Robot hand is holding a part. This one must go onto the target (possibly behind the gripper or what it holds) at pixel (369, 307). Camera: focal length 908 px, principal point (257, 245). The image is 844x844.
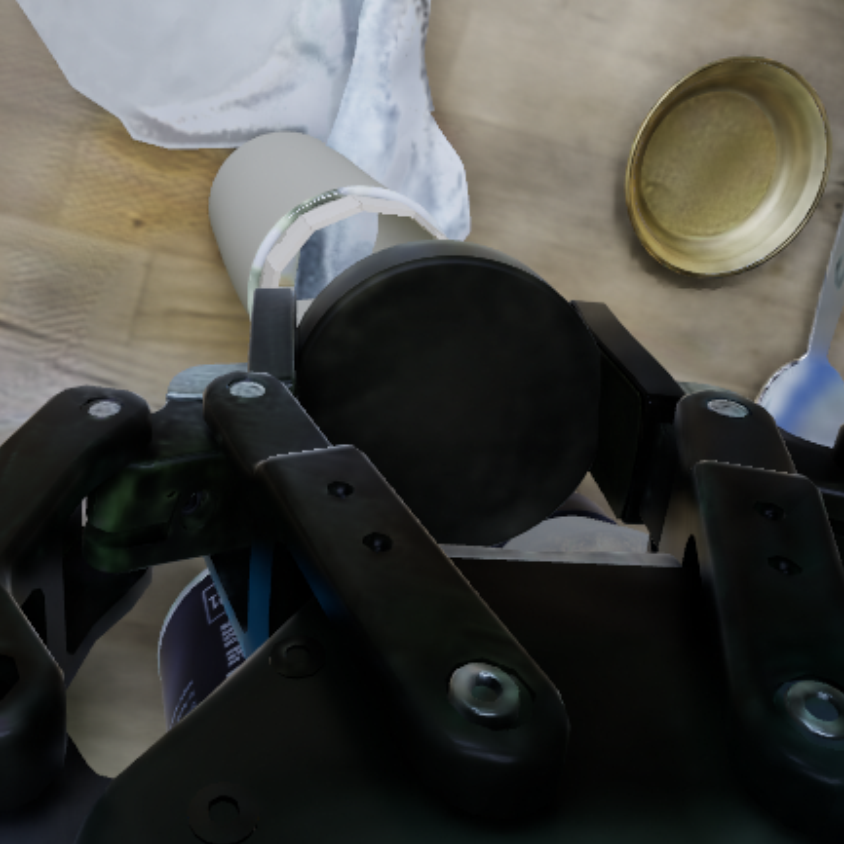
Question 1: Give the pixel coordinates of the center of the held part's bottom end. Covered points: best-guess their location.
(433, 381)
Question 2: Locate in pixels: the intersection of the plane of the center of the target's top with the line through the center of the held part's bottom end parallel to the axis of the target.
(367, 308)
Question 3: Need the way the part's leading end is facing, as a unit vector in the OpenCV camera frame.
[0.01, -0.21, 0.98]
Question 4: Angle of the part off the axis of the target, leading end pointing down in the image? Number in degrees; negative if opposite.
3
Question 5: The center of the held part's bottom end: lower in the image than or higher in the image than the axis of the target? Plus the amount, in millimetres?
0.3 mm lower
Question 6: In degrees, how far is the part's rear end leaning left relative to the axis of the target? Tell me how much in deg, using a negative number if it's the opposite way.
10
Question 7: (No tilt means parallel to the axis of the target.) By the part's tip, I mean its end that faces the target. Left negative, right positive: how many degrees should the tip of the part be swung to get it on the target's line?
-10°
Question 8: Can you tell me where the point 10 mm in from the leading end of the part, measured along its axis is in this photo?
(444, 403)
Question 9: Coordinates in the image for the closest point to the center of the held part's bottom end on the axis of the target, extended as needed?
(436, 379)
